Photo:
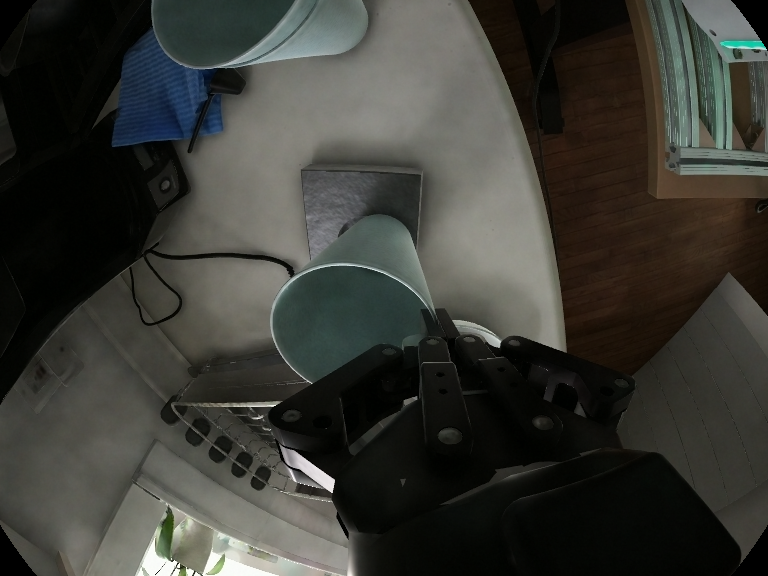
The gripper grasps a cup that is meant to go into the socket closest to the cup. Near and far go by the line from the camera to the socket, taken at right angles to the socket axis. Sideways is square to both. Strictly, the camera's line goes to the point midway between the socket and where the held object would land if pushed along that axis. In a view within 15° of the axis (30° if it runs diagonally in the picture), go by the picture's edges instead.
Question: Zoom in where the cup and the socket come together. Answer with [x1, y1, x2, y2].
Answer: [260, 170, 500, 410]
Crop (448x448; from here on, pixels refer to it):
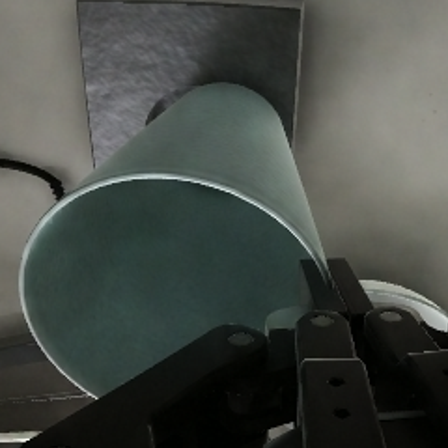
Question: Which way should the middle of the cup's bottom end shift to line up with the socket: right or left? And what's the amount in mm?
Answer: left, 7.8 mm
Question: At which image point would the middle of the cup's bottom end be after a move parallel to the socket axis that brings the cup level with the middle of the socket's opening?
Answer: [226, 134]
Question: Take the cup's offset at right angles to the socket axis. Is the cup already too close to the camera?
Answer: Yes
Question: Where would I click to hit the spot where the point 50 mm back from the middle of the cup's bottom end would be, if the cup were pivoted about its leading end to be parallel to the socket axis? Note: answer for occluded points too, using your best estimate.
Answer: [198, 197]
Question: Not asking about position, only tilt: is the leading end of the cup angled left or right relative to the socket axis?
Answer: left
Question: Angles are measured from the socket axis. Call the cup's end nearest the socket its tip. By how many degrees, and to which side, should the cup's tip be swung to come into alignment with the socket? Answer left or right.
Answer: 3 degrees, right
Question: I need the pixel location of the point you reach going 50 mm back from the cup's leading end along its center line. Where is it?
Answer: [210, 188]
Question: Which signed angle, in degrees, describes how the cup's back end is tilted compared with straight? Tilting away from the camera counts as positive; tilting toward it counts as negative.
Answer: -7°
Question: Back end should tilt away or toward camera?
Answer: away
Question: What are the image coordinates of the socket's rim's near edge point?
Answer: [227, 92]
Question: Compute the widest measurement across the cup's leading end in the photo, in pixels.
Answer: 120 px
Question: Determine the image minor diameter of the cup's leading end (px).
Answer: 109 px
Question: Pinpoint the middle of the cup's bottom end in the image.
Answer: [224, 139]
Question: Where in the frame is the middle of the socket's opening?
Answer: [203, 143]
